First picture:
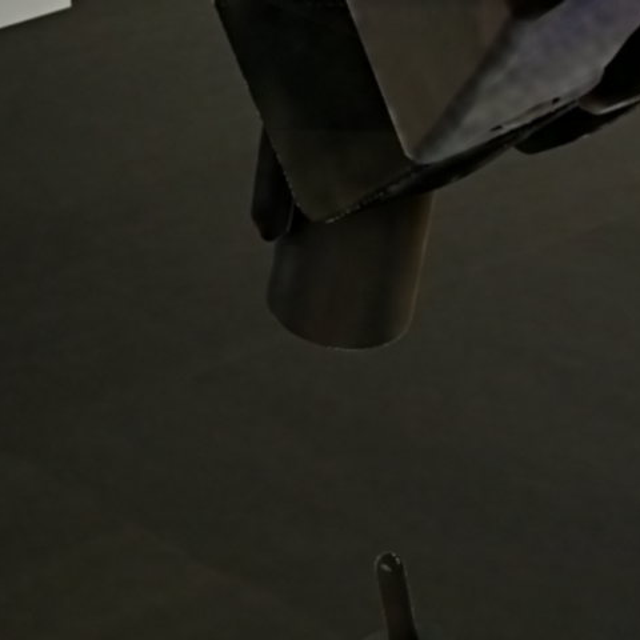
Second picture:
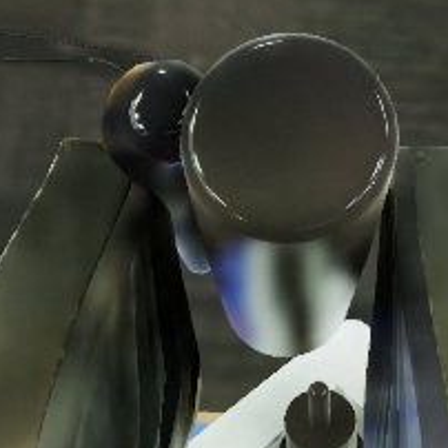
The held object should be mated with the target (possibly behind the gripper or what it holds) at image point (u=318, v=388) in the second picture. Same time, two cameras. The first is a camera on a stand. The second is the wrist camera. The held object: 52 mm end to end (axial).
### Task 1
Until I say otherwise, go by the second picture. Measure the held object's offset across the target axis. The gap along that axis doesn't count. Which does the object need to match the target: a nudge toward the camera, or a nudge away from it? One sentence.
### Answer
It needs a nudge toward the camera.
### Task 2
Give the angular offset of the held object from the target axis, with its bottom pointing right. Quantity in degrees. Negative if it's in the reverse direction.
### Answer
-1
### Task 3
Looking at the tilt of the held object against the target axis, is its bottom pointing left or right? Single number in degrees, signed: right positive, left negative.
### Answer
-1
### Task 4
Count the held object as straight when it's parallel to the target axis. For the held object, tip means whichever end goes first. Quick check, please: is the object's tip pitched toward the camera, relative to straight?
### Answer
No
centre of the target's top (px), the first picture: x=389, y=555
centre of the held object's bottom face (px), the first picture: x=338, y=308
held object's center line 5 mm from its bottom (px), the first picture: x=346, y=259
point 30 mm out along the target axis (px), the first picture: x=384, y=242
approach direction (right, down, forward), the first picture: [-0.03, 0.87, 0.50]
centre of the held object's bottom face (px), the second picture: x=285, y=295
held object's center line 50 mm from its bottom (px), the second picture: x=285, y=140
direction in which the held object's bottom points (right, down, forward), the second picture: [0.04, 0.13, 0.99]
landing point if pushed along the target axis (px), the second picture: x=287, y=374
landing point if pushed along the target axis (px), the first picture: x=344, y=563
